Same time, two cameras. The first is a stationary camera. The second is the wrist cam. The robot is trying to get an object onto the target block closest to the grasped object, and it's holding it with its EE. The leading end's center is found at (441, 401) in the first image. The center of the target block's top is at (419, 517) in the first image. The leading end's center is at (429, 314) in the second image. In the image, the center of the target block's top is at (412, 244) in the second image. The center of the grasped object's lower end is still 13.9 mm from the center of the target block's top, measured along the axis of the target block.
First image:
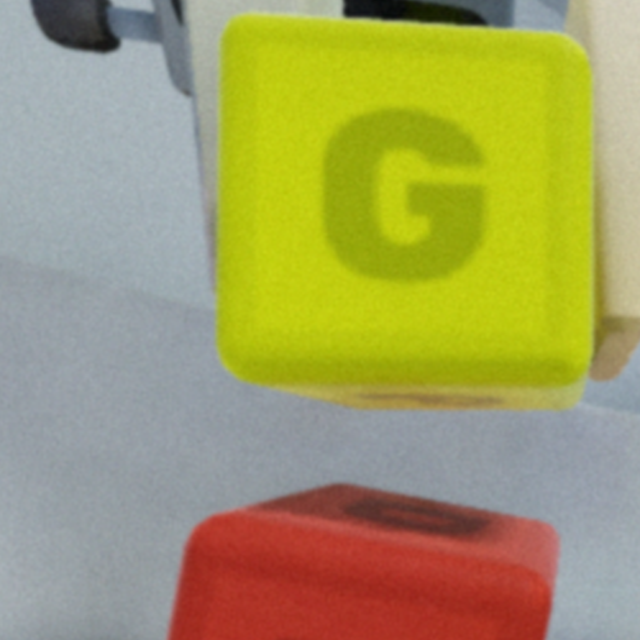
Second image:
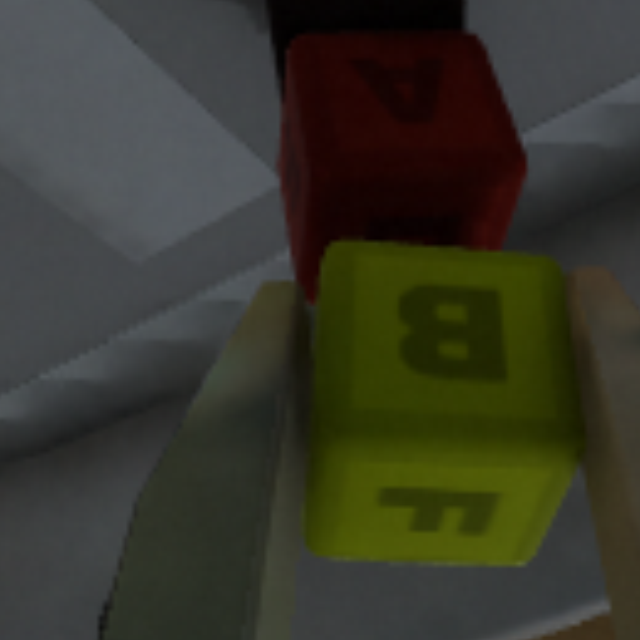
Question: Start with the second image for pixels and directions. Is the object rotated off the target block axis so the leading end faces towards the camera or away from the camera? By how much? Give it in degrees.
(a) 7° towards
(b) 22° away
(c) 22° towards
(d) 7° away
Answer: d
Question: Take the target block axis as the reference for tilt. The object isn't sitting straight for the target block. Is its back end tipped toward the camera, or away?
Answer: Toward
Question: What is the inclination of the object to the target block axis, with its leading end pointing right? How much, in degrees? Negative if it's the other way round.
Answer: 10
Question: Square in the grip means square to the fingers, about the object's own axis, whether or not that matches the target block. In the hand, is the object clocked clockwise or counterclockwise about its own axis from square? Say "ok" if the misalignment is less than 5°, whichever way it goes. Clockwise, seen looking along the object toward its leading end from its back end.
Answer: clockwise
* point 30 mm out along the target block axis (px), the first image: (469, 265)
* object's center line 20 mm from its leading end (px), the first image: (441, 231)
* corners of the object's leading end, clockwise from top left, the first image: (211, 382), (586, 386), (579, 412), (344, 410)
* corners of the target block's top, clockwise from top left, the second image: (320, 179), (530, 169), (488, 297), (304, 311)
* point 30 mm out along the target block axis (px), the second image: (454, 405)
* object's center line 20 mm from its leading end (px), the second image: (433, 425)
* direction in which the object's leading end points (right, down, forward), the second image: [-0.02, -0.68, 0.73]
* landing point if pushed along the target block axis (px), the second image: (411, 244)
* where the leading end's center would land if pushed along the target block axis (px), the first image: (418, 516)
